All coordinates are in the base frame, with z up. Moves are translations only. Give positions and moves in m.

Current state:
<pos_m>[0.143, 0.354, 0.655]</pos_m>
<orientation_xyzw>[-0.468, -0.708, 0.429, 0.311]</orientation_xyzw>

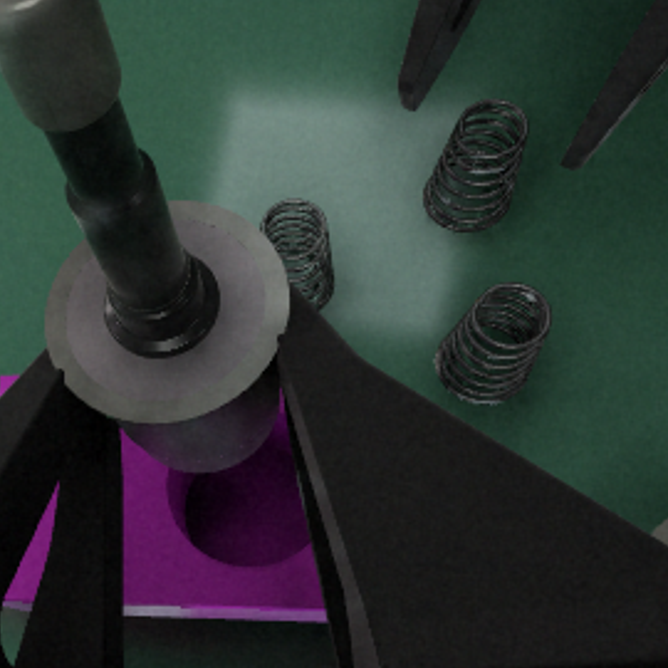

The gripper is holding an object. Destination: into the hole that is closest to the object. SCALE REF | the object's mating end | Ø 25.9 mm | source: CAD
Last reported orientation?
[-0.468, -0.708, 0.429, 0.311]

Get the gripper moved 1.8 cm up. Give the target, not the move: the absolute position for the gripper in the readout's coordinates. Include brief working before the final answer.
Now at [0.143, 0.354, 0.655]
Move by [0.000, 0.000, 0.018]
x: 0.143 + 0.000 = 0.143
y: 0.354 + 0.000 = 0.354
z: 0.655 + 0.018 = 0.673
Answer: [0.143, 0.354, 0.673]
